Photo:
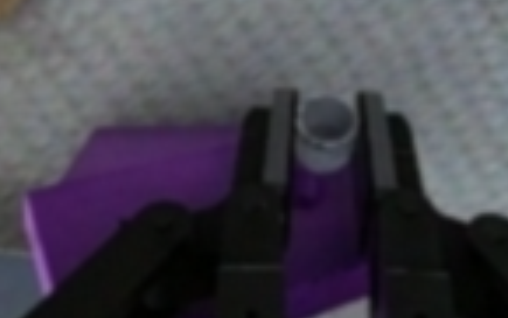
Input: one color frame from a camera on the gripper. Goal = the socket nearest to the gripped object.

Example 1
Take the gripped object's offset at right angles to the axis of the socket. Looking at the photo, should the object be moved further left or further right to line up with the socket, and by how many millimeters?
Further left, 5.0 mm
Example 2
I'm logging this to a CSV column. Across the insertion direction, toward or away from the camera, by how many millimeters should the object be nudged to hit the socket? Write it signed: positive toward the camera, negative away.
-2.3
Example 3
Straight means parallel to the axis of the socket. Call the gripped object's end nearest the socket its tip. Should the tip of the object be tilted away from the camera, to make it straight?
No
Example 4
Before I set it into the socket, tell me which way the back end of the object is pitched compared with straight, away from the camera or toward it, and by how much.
Toward the camera by 23°
